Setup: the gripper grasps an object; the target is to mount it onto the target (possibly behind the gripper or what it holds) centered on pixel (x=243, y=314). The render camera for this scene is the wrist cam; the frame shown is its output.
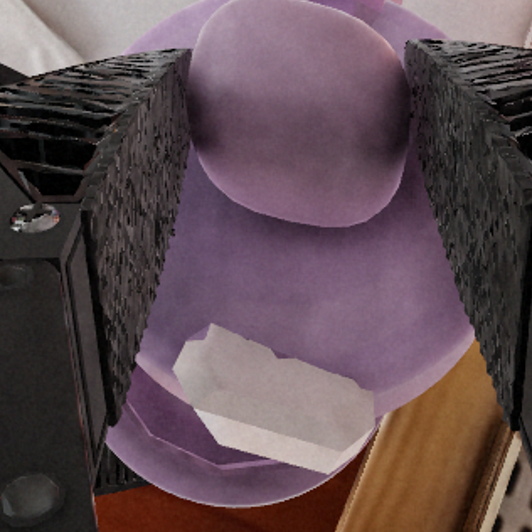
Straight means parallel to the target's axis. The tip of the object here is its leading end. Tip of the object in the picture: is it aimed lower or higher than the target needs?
lower

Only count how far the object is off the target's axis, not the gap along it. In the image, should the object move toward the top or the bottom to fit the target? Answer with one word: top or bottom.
bottom

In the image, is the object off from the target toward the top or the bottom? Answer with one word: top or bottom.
top

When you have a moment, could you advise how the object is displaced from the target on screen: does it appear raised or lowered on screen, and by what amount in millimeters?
Raised, 13.1 mm

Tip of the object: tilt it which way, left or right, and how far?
8° to the left

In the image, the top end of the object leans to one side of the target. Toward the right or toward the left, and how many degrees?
Toward the left, 8°

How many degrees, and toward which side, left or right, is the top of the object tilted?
8 degrees, left

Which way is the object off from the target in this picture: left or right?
right
